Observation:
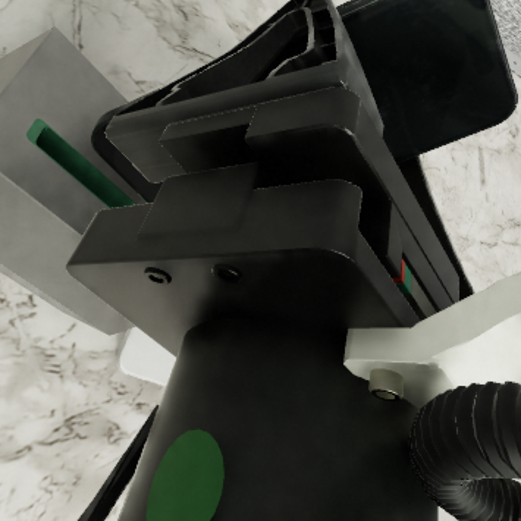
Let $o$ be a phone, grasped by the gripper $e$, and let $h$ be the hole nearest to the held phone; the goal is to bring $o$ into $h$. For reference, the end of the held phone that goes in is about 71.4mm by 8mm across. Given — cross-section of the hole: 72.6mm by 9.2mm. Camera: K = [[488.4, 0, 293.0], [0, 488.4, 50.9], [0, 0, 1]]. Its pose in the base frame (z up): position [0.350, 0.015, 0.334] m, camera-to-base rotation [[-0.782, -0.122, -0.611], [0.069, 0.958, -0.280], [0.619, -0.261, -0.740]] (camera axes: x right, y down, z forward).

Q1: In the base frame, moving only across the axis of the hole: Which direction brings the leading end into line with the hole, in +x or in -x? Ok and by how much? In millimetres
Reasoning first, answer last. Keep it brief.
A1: Move down in the image ≈ -1.9 mm, along [-0.34, 0.93, 0.10]
Move away from the camera ≈ -10.4 mm, along [-0.82, -0.25, -0.52]
x: -1.9 × -0.34 + -10.4 × -0.82 = 9.2 mm
Final answer: +x, 9.2 mm
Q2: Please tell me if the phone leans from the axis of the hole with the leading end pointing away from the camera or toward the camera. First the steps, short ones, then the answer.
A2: Leading end at (138, 188)
50 mm back along its center line: (249, 141)
If it were straight, that would be at (244, 142)
The difference has a component of 5.1 px away from the camera
At about 1.14 px/mm, that's 5.1 / 1.14 = 4.5 mm
Its back end leans asin(4.5 / 50) = 5° that way, so its leading end points toward the camera
Final answer: toward
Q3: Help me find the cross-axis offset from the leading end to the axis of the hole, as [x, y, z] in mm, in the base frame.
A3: [9.1, 0.8, 5.2]
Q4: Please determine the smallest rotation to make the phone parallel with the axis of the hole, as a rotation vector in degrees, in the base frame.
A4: [-1, 5, 1]
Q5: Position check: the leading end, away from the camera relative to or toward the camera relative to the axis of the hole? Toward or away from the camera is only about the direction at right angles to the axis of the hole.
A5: away
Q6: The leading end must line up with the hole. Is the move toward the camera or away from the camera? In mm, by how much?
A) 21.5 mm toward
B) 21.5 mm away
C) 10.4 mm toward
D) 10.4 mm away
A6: C
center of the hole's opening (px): (111, 195)
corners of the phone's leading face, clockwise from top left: (93, 132), (181, 223), (179, 238), (87, 146)
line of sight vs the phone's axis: 58 degrees
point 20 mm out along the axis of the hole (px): (152, 177)
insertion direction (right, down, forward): [-0.87, 0.42, 0.27]
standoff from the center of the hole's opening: 4.6 mm
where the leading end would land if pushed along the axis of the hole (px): (129, 192)
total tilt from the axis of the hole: 5 degrees
